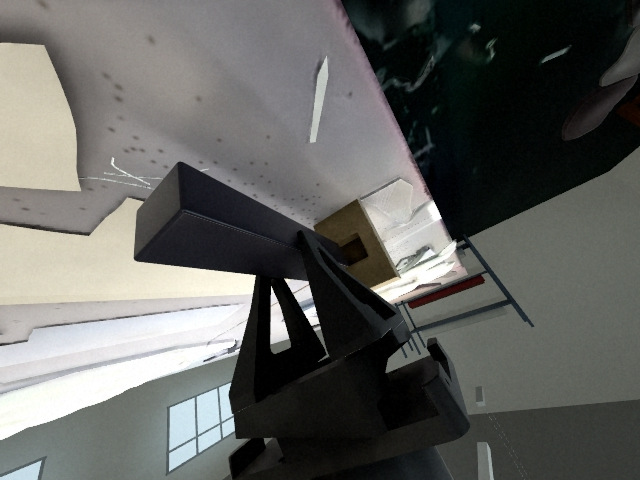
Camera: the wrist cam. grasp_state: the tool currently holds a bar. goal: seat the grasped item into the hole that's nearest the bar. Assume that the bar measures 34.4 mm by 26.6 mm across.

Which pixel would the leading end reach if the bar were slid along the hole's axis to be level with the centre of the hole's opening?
[332, 263]

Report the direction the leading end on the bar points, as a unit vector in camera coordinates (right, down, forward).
[0.50, 0.24, 0.83]

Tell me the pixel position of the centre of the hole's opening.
[347, 252]

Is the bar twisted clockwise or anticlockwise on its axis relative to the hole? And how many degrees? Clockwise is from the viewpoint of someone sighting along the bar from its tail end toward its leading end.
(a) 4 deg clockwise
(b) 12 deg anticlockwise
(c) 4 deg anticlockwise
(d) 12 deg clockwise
c

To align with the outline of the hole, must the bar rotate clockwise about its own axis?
yes

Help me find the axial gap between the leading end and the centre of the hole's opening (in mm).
6.2

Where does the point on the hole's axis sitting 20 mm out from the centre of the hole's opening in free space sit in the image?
[338, 247]

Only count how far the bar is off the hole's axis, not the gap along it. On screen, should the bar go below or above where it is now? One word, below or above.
above

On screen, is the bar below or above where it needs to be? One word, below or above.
below

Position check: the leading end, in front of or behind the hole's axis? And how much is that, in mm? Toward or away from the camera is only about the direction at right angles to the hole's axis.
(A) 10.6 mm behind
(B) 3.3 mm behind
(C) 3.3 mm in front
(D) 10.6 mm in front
A

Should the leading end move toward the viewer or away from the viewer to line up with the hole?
toward

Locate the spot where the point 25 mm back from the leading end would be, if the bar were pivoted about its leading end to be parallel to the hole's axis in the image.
[316, 259]

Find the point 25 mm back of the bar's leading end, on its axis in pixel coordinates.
[316, 259]

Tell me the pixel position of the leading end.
[329, 263]

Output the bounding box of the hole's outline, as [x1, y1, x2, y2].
[328, 231, 369, 272]
